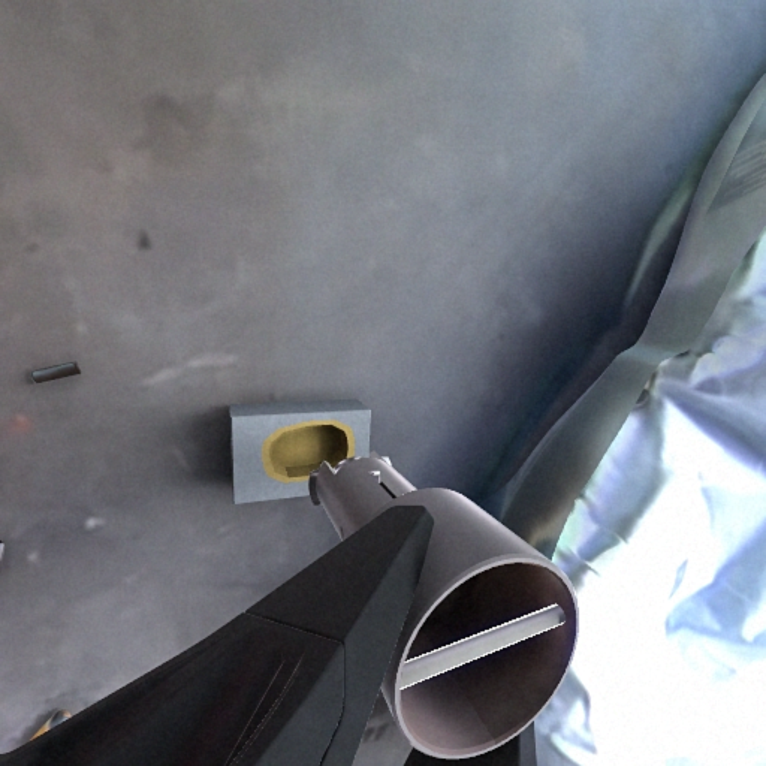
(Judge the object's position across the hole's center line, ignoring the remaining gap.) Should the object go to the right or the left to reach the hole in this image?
The left
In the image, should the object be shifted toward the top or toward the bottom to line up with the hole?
Toward the top
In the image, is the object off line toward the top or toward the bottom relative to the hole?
Toward the bottom
